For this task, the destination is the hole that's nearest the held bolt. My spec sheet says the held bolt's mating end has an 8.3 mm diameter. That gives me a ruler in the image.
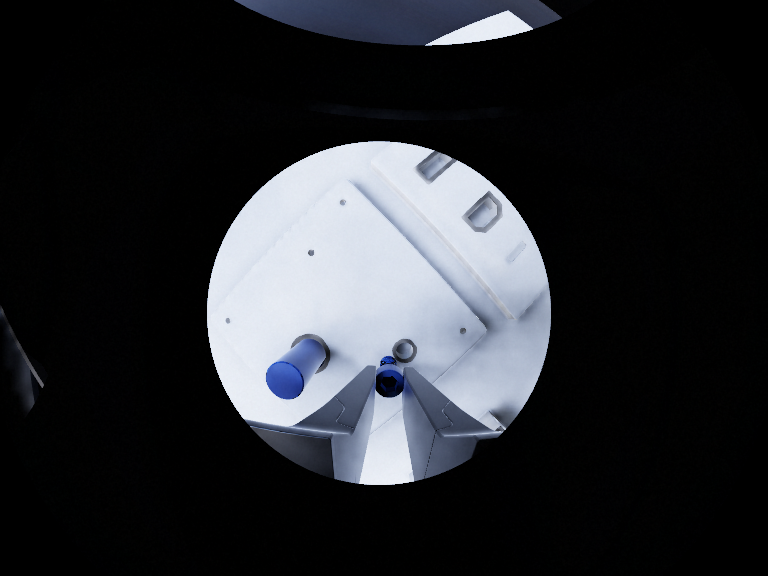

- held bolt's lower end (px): (388, 363)
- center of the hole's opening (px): (404, 351)
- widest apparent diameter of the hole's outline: 17 px
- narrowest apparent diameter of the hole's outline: 16 px
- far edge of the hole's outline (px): (406, 359)
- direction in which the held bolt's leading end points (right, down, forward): [0.00, -0.04, 1.00]
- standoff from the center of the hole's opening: 1.1 mm
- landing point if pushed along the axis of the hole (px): (388, 362)

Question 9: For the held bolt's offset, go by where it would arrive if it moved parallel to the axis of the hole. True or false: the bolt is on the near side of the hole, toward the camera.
False

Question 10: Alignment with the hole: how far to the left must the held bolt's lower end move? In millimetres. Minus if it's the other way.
-9.5

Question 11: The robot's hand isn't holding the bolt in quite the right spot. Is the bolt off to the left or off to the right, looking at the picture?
It's off to the left.
